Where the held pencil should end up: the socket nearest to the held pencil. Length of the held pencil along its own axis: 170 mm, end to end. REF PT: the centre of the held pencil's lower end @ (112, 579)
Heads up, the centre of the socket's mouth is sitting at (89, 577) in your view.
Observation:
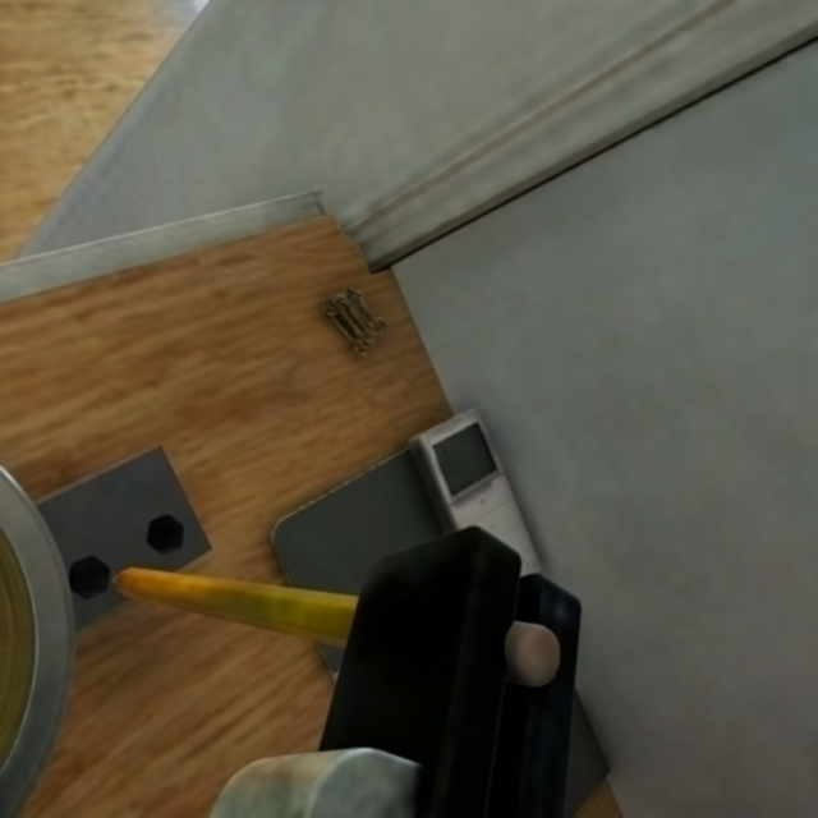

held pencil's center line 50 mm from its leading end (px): (173, 589)
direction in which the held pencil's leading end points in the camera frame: [-0.57, 0.12, 0.81]
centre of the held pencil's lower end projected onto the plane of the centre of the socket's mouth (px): (78, 581)
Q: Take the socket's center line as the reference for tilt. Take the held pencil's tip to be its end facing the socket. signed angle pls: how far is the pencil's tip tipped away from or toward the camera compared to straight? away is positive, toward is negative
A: +4°
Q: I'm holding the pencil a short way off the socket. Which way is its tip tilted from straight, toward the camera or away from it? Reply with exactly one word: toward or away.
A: away
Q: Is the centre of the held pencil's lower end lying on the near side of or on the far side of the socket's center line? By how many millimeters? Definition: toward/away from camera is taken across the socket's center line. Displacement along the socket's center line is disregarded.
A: near side, 3 mm
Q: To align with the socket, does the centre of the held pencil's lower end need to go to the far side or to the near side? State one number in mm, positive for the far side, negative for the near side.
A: 3
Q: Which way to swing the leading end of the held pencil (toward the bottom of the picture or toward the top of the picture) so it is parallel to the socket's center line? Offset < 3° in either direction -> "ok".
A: down
